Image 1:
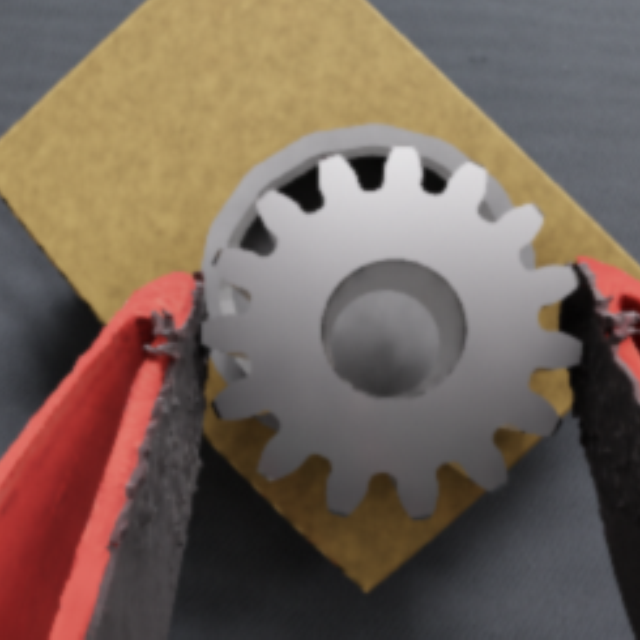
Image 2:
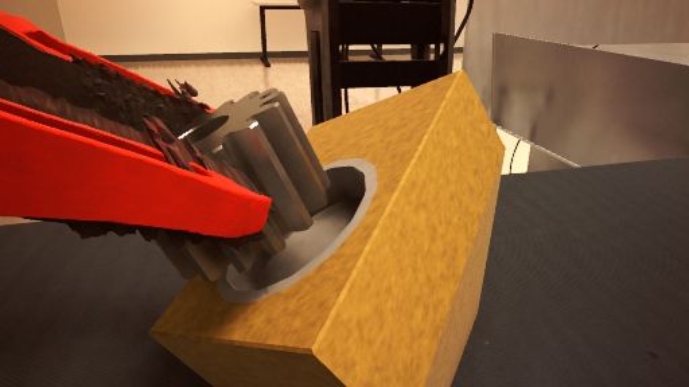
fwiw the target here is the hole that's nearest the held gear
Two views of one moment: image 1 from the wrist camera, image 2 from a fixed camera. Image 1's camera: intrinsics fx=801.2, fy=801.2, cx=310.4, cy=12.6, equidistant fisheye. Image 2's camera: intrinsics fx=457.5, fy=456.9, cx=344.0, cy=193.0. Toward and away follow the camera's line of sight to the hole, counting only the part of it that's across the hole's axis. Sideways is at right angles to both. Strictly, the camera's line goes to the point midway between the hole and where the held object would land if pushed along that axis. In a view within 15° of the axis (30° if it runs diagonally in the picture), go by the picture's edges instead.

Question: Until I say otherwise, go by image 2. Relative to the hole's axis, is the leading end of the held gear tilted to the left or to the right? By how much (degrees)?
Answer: Left, 9.3°
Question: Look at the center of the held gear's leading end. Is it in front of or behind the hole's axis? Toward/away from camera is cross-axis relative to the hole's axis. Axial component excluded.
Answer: In front
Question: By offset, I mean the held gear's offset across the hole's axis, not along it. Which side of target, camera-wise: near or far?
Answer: Near.
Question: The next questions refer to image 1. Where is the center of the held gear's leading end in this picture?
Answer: (384, 343)
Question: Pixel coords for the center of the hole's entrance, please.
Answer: (367, 292)
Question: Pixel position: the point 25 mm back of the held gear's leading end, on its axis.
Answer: (393, 329)
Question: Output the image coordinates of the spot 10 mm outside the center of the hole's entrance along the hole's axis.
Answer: (367, 296)
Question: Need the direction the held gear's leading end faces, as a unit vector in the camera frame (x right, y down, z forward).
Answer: [0.05, 0.45, 0.89]
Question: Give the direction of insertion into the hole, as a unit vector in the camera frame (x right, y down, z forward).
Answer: [0.07, 0.30, 0.95]
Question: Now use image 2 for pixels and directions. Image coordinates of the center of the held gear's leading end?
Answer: (254, 221)
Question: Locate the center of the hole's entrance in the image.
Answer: (293, 223)
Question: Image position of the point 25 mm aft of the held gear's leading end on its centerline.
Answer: (199, 135)
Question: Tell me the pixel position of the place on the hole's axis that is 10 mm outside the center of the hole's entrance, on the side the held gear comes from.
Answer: (269, 195)
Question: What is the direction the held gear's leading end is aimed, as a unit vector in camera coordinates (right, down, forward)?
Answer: [0.41, 0.80, 0.44]
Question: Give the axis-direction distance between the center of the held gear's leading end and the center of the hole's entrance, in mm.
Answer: 7.7 mm
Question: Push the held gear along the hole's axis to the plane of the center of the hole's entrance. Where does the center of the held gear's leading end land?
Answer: (273, 242)
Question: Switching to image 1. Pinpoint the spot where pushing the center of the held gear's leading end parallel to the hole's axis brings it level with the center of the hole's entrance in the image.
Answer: (383, 337)
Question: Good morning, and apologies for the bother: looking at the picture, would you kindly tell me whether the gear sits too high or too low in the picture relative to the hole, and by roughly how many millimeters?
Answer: Too low, by 6.8 mm
